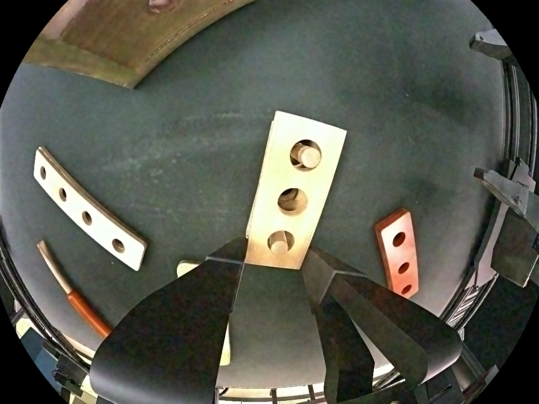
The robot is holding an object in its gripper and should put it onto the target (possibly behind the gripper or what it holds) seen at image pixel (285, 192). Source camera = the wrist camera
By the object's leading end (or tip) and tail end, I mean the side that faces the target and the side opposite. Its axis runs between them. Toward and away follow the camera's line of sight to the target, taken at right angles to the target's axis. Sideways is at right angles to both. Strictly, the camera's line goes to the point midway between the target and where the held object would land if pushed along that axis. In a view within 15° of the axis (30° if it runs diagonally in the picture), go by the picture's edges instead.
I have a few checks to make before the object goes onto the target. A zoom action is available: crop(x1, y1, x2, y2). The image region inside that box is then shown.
crop(170, 20, 430, 280)
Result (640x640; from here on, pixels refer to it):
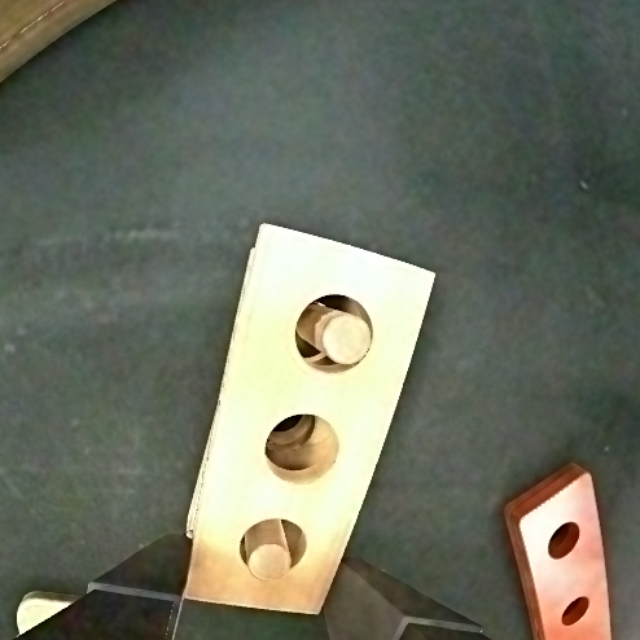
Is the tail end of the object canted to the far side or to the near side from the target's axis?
far side
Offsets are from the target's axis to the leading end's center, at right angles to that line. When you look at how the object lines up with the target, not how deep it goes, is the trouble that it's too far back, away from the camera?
No
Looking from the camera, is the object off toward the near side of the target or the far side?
Near side
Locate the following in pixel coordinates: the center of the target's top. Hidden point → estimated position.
(283, 424)
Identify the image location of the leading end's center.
(294, 441)
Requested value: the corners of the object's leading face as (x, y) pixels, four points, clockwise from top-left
(260, 224), (422, 271), (314, 598), (182, 582)
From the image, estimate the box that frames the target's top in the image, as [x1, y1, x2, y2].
[187, 245, 388, 571]
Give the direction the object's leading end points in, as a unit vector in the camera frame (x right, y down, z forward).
[-0.07, -0.39, 0.92]
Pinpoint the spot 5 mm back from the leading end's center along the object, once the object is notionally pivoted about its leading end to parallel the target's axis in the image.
(299, 450)
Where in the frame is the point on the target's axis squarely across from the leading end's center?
(296, 451)
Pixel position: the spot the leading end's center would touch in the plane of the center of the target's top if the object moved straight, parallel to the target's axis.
(281, 415)
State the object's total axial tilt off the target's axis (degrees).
4°
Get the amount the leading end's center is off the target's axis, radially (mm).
2.0 mm
